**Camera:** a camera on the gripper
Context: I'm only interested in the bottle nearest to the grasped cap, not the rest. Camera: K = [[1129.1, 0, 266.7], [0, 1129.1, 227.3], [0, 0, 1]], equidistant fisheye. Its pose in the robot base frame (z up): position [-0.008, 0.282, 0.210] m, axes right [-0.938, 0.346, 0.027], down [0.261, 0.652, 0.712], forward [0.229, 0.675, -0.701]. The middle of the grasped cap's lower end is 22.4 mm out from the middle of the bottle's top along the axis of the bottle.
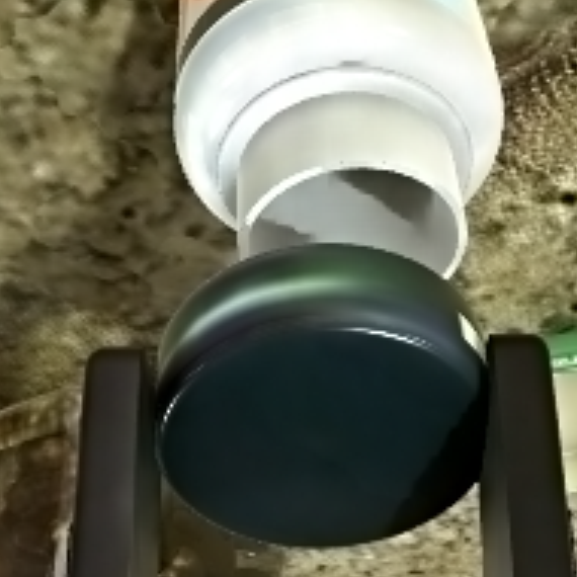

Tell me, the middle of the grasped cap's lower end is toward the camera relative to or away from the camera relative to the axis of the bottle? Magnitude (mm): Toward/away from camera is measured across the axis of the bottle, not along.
toward, 2.5 mm
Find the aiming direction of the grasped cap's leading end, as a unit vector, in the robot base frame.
[0.03, 0.14, -0.99]
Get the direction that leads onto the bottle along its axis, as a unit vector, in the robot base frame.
[0.00, 0.00, -1.00]
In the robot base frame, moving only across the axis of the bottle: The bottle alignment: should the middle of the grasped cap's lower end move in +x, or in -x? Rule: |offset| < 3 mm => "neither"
-x
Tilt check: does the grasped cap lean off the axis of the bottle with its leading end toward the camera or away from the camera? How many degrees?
away, 8.0 degrees
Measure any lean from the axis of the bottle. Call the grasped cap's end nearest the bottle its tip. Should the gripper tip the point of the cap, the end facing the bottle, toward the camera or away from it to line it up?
Toward the camera
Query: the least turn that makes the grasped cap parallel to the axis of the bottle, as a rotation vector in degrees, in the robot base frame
[-8, 2, 0]
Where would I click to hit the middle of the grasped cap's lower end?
x=322, y=369
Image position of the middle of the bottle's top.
x=353, y=246
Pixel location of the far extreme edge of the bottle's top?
x=358, y=320
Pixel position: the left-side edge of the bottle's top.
x=238, y=257
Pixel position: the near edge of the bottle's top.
x=347, y=160
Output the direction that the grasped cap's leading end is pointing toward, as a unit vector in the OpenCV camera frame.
[-0.01, -0.61, 0.79]
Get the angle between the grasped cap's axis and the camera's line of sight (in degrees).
44.8 degrees
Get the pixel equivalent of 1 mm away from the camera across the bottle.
5.0
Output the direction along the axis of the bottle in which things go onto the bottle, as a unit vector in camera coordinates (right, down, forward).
[-0.03, -0.71, 0.70]
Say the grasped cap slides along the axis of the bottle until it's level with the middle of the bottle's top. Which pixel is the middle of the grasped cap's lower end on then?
x=312, y=237
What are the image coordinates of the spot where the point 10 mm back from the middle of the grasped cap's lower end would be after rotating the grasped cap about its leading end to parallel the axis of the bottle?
x=326, y=436
